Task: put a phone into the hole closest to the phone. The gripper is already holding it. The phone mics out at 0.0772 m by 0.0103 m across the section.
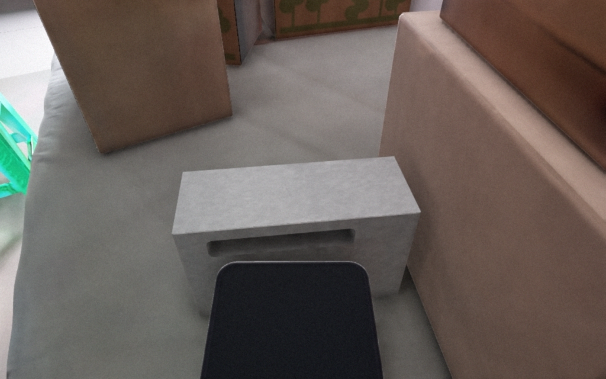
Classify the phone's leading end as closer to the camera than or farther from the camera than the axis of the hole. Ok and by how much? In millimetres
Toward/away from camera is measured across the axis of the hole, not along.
farther, 4 mm
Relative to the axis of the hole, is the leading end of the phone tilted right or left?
right
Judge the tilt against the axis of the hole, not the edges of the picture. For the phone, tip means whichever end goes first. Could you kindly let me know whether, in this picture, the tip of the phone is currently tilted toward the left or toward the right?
The tip is tilted toward the right.
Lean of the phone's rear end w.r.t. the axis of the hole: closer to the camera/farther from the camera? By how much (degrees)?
farther, 4°
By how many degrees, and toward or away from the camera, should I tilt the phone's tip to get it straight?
4 degrees, away from the camera.
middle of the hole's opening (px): [282, 242]
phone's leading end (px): [292, 264]
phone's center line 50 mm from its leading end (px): [292, 363]
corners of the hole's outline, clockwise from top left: [205, 241], [356, 228], [353, 244], [209, 257]
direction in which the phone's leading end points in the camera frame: [-0.01, -0.72, 0.69]
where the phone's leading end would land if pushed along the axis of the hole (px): [290, 246]
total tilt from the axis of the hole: 7°
